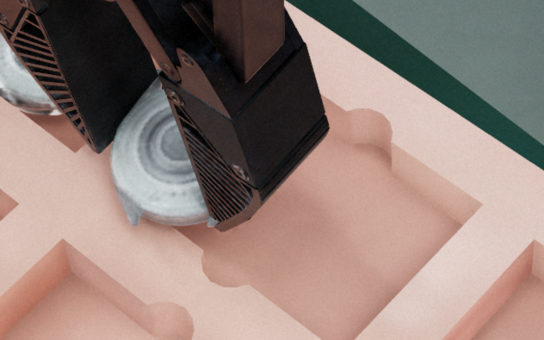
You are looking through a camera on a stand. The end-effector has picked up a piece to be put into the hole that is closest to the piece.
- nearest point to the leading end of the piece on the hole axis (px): x=296, y=177
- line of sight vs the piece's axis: 32°
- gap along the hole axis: 8.0 mm
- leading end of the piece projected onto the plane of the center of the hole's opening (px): x=193, y=178
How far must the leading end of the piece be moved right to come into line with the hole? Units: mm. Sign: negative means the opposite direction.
28.0
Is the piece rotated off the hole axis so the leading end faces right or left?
right
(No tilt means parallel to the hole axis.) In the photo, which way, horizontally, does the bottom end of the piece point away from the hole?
Right
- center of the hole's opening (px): x=298, y=195
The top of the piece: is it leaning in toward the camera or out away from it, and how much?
In toward the camera, 7 degrees
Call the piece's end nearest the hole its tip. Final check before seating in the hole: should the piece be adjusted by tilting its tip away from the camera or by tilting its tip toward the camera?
It should be adjusted by tilting its tip 7° toward the camera.
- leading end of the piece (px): x=190, y=160
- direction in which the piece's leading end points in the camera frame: [0.16, 0.50, 0.85]
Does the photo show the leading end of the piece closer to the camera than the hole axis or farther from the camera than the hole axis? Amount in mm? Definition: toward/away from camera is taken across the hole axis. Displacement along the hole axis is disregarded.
farther, 10.9 mm
